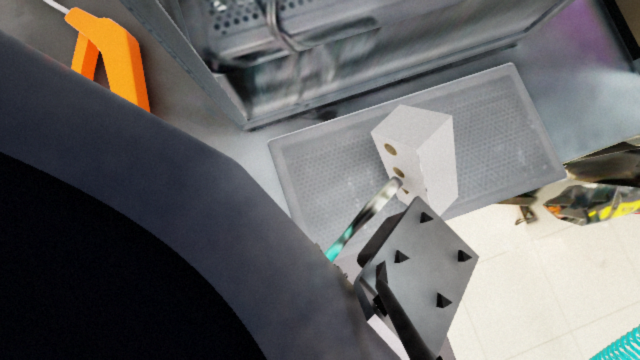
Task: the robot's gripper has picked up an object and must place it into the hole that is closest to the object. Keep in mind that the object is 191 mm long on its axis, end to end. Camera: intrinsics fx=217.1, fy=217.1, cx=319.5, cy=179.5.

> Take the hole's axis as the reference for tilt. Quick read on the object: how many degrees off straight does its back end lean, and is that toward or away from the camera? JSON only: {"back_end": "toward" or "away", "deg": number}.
{"back_end": "toward", "deg": 8}

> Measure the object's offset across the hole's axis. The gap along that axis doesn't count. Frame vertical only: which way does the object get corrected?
Toward the top
